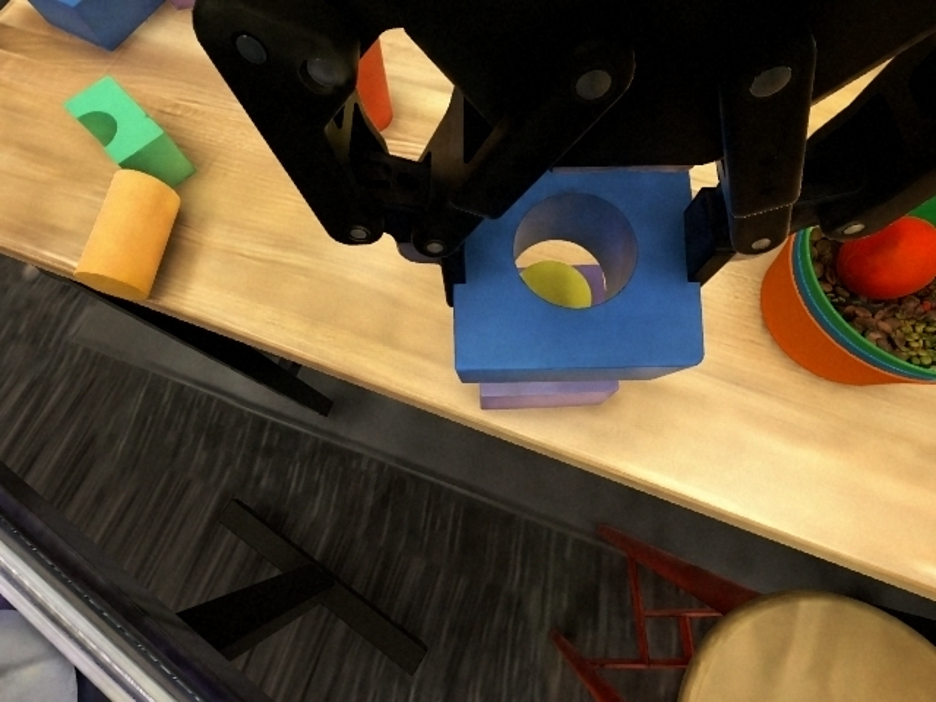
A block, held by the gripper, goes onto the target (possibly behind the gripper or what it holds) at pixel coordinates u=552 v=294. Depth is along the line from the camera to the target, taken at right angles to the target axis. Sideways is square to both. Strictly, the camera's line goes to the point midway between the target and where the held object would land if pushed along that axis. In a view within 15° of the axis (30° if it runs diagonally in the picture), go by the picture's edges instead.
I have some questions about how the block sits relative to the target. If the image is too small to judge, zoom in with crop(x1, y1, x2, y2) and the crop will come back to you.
crop(450, 140, 740, 430)
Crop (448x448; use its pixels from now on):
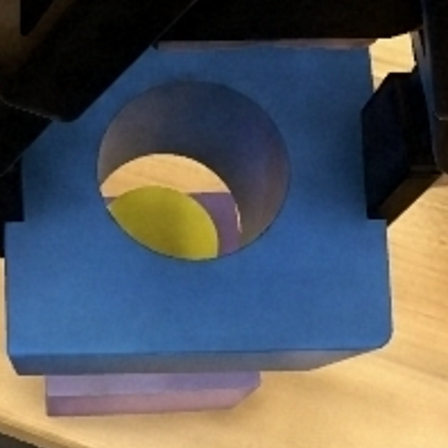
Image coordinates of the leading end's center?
[162, 224]
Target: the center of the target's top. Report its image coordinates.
[158, 239]
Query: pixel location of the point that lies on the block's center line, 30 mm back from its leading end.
[184, 181]
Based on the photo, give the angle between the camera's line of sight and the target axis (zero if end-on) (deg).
27°
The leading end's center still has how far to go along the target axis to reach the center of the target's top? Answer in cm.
3.91 cm
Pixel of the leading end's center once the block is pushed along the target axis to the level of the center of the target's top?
[142, 282]
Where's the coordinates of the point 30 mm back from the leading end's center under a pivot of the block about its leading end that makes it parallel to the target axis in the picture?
[184, 161]
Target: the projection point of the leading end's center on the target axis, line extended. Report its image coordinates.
[180, 174]
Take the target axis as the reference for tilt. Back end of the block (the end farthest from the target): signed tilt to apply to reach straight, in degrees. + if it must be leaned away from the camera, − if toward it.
9°
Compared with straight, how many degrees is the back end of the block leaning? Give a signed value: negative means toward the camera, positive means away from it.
-9°
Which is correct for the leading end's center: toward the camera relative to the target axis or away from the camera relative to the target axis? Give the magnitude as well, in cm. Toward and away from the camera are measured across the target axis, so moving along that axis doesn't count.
toward, 1.55 cm
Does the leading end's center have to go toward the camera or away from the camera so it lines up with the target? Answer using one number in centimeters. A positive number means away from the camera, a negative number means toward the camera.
1.55
